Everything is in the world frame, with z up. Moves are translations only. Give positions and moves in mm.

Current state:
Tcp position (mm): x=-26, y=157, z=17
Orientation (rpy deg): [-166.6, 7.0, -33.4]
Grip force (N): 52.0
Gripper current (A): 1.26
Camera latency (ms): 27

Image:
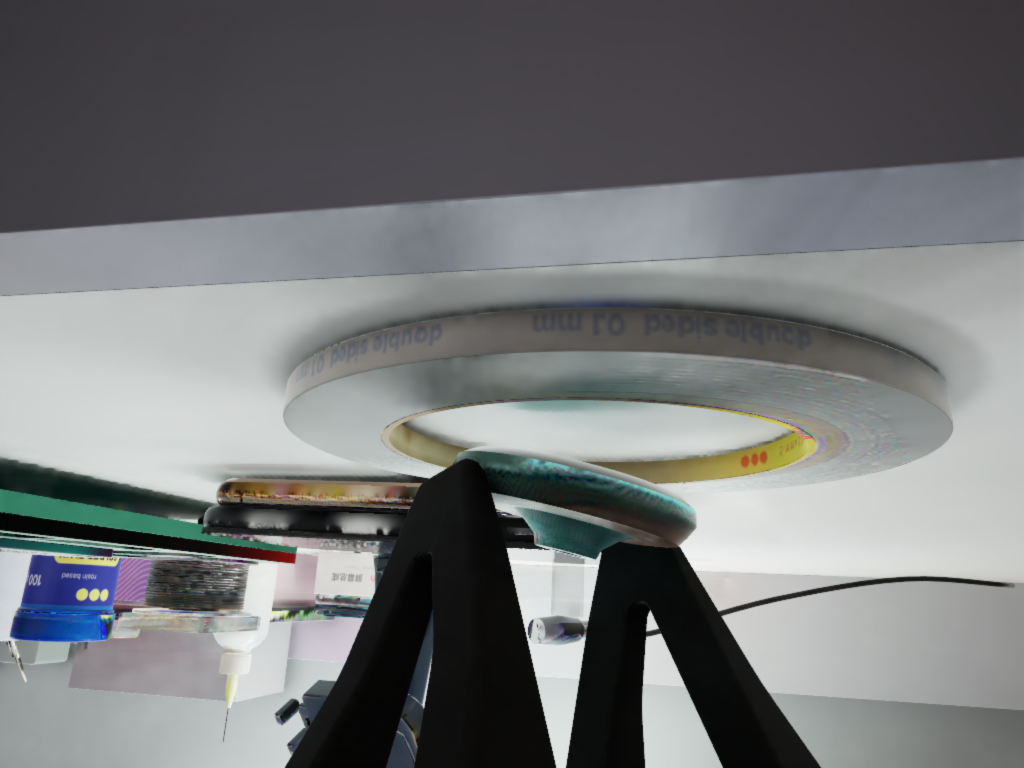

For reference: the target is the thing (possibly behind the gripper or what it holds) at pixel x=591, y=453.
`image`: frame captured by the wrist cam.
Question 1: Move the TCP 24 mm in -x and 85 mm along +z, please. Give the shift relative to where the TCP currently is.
x=-24, y=0, z=85
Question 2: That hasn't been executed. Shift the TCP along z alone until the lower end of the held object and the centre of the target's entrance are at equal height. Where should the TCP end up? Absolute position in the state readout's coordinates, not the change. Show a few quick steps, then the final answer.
Now at x=-26, y=157, z=17
Move by x=0, y=0, z=-6
x: -26 + 0 = -26
y: 157 + 0 = 157
z: 17 - 6 = 11
Final answer: x=-26, y=157, z=11
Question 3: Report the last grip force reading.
52.0 N
